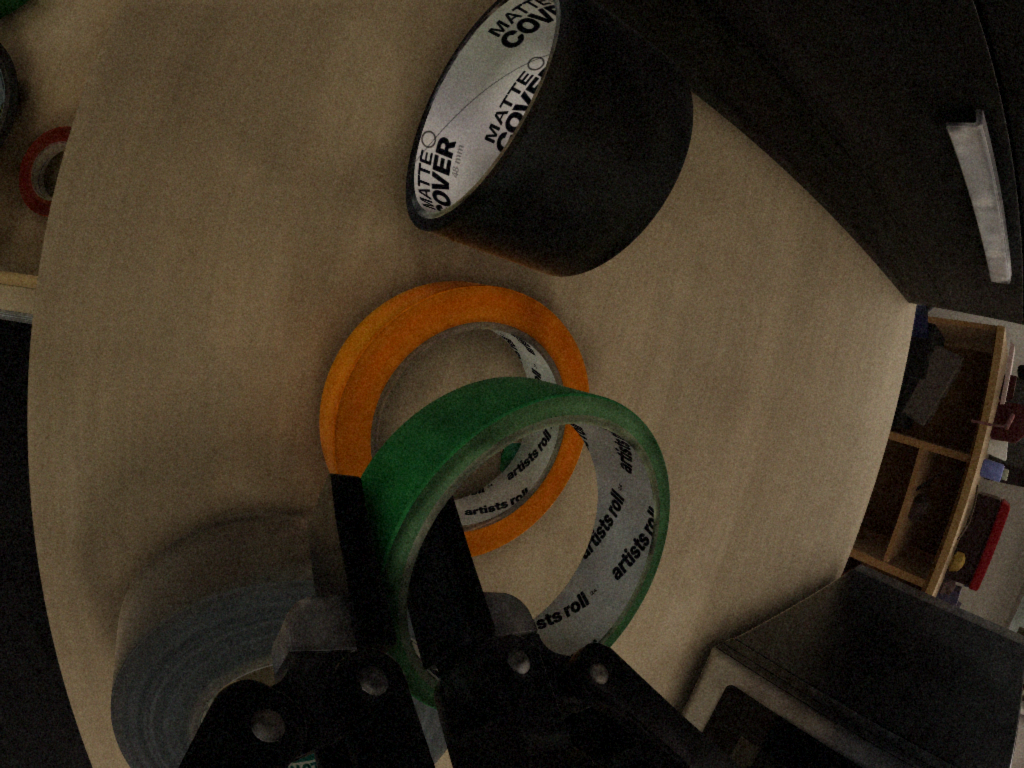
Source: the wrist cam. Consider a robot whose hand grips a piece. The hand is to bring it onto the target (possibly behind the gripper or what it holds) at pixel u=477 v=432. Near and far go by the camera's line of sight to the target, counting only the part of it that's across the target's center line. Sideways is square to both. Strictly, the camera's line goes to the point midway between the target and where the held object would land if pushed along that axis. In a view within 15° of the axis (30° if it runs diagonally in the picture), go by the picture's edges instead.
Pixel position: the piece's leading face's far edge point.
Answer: (580, 586)

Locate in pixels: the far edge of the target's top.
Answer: (558, 498)

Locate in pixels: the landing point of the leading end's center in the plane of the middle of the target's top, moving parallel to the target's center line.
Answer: (427, 474)

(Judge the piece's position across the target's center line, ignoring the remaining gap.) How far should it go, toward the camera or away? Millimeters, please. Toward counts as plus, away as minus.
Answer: -6.1 mm

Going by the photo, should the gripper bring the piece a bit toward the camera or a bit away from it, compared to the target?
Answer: A bit away from the camera, 6.1 mm.

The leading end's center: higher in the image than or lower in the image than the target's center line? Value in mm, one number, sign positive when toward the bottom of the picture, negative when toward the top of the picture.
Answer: 23.1

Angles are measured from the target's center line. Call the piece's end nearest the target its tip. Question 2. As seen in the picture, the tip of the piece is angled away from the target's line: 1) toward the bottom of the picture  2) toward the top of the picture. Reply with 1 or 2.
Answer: 1

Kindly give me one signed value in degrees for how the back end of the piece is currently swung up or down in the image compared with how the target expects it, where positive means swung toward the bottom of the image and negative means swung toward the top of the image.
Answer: -3.4°

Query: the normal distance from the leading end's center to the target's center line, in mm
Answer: 23.9 mm
